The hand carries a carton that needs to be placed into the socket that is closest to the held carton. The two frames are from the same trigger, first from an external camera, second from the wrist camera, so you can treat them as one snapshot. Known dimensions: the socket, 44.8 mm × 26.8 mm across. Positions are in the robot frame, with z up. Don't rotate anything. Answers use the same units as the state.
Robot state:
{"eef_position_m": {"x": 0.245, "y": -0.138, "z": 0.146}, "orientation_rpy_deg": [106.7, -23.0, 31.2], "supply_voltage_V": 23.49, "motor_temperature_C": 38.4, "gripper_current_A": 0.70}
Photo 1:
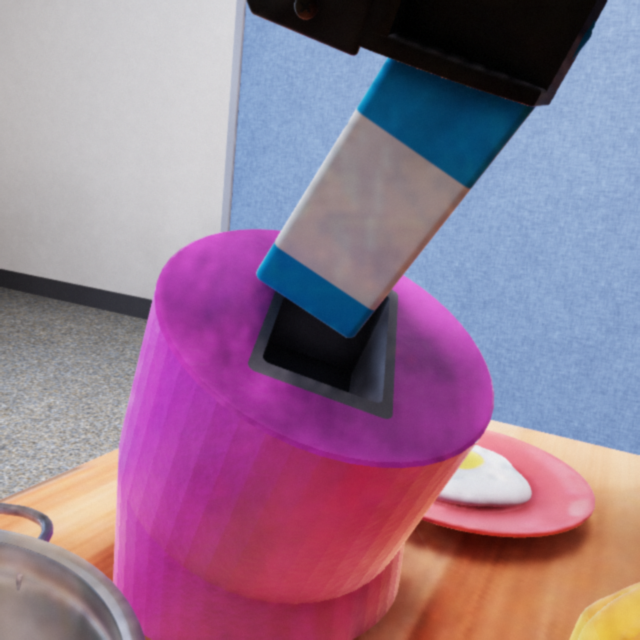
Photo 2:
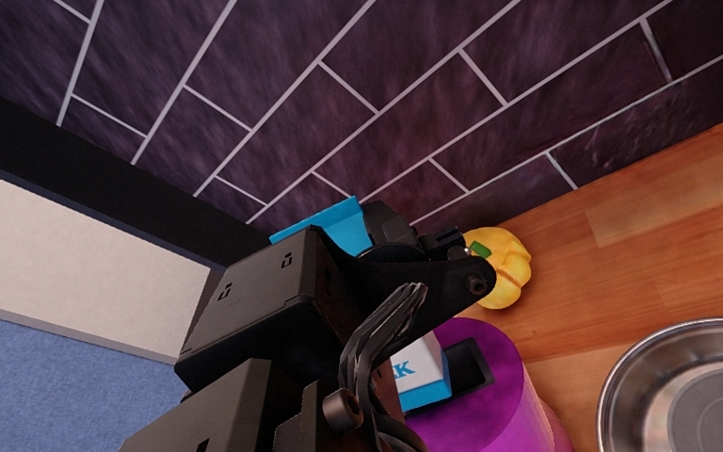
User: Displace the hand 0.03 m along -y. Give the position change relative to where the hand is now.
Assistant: {"x": 0.000, "y": -0.030, "z": 0.000}
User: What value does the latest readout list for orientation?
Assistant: [106.7, -23.0, 31.2]
